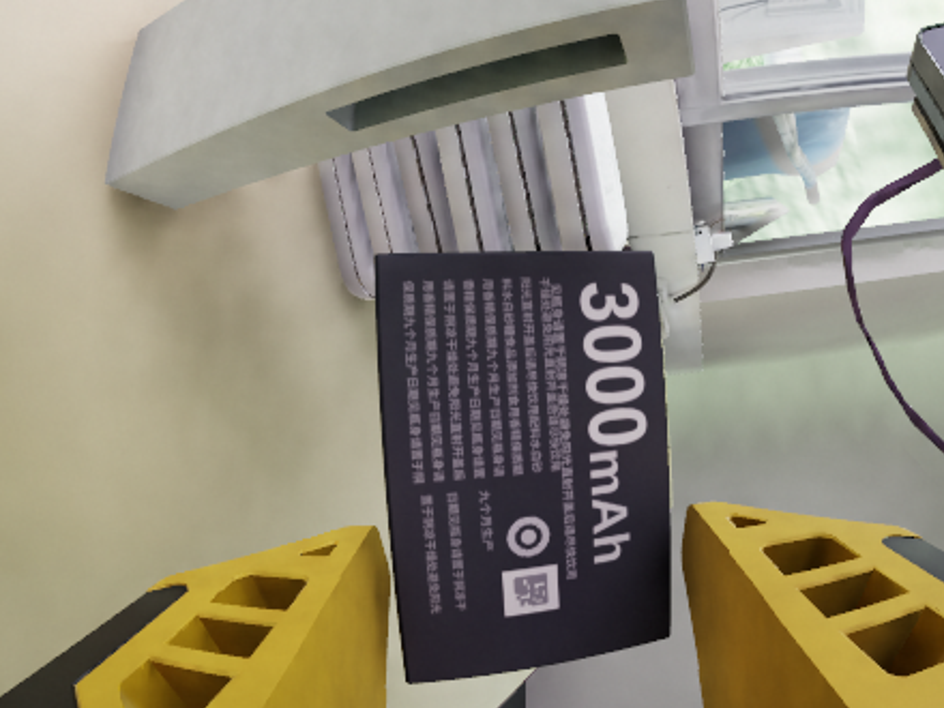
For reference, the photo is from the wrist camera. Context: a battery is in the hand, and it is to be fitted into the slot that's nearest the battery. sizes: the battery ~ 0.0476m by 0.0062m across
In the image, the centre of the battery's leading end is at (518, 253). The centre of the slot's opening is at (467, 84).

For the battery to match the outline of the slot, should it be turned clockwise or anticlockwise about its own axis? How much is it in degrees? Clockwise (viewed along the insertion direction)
33° anticlockwise
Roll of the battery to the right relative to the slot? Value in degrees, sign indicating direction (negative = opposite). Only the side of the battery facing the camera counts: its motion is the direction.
33
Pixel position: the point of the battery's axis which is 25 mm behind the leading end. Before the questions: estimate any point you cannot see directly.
(528, 405)
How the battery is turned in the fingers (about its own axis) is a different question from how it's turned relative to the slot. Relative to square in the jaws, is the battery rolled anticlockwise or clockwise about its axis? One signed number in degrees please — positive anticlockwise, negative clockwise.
-15
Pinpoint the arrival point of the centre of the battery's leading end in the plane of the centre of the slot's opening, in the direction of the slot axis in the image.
(509, 122)
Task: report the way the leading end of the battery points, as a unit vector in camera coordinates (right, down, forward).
[-0.06, -0.99, 0.14]
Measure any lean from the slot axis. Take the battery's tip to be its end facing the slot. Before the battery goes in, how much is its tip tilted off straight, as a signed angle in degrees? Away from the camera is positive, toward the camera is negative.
-4°
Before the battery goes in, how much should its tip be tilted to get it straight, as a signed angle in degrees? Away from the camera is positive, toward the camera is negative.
+4°
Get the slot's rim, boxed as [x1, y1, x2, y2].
[323, 32, 628, 132]
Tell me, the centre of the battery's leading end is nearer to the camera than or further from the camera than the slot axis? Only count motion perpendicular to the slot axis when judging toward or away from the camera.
further
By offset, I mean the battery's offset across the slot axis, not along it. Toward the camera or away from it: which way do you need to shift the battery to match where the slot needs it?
Toward
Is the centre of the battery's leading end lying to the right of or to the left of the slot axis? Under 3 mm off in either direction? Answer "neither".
right
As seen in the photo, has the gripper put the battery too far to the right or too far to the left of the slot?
It has put it too far to the right.
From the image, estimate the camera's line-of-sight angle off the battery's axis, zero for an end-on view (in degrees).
79
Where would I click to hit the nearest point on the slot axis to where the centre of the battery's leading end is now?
(473, 231)
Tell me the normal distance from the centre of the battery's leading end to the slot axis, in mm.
15.2
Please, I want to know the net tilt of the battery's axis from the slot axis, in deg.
4
